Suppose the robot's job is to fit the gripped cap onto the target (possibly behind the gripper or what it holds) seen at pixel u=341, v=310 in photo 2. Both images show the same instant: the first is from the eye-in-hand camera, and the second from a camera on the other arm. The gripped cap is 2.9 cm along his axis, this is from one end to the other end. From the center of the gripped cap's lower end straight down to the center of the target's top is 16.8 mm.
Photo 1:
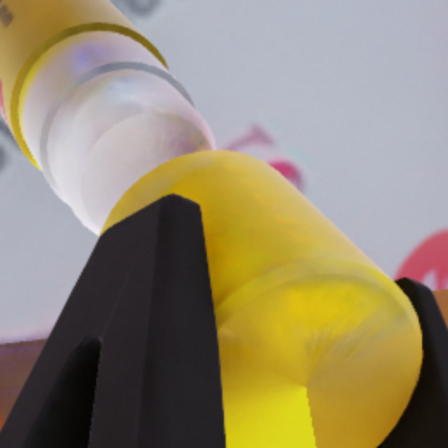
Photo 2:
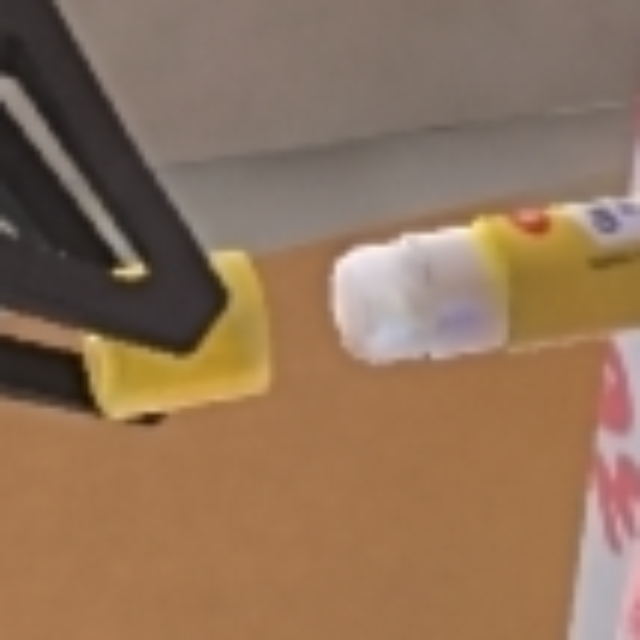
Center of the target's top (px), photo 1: (152, 183)
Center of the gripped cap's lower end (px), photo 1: (202, 255)
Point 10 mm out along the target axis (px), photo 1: (177, 216)
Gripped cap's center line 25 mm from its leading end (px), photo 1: (288, 365)
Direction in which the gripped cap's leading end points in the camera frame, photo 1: [-0.31, -0.39, 0.87]
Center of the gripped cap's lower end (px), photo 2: (250, 321)
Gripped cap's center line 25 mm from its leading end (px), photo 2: (117, 344)
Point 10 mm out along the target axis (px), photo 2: (289, 318)
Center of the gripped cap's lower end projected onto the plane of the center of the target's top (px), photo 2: (337, 306)
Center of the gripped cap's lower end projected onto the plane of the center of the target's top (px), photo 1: (158, 196)

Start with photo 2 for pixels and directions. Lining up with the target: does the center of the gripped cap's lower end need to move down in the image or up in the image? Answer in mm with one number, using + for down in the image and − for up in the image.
0.6

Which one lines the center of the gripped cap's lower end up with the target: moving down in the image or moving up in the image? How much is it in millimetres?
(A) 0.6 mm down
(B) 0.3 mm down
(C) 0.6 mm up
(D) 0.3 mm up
A

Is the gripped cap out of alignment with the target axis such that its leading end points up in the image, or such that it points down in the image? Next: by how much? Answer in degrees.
Up, 1°

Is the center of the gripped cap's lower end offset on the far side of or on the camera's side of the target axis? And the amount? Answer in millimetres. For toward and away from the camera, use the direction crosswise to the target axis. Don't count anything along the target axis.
Far side, 2.0 mm

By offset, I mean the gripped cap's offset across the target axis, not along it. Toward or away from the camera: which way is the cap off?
Away from the camera
